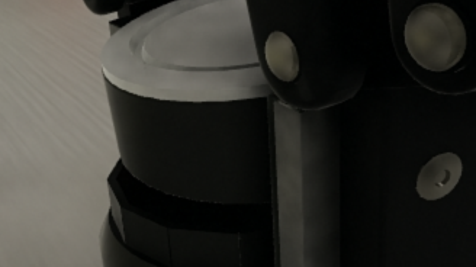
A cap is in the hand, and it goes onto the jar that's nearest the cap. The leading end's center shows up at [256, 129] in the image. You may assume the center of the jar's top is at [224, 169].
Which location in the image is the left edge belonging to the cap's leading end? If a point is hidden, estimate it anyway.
[120, 143]
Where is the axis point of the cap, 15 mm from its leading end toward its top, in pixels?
[246, 36]
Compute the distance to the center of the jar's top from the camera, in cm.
11.2 cm
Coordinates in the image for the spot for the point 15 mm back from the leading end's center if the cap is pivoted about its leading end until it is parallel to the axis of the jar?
[252, 34]
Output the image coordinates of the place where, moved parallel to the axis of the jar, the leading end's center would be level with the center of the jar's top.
[257, 159]
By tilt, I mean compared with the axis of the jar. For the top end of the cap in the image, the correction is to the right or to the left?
right
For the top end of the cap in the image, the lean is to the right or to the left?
left
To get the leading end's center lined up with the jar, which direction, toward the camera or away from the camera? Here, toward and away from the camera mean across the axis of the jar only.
Toward
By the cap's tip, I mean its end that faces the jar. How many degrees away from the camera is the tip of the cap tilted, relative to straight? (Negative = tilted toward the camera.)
2°
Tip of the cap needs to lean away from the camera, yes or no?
No
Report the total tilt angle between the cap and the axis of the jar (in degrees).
4 degrees
